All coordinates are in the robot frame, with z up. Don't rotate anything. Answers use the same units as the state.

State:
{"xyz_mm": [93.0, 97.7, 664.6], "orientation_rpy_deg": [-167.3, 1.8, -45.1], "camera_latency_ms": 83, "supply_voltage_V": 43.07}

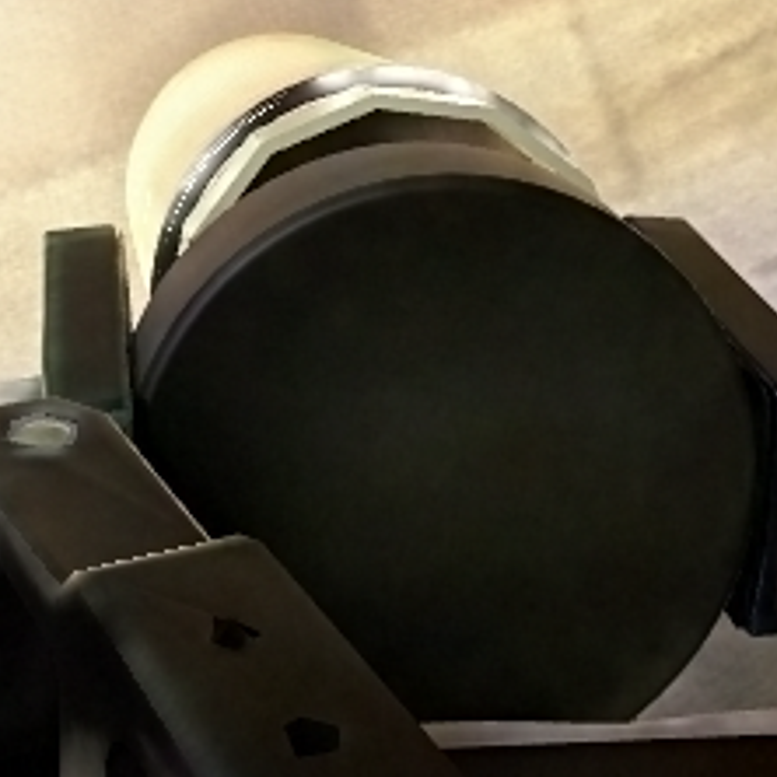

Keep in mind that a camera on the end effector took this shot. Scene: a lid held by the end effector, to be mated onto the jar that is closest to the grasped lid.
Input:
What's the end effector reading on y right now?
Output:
97.7
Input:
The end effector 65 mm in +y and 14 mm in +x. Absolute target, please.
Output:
[107.0, 162.7, 664.6]
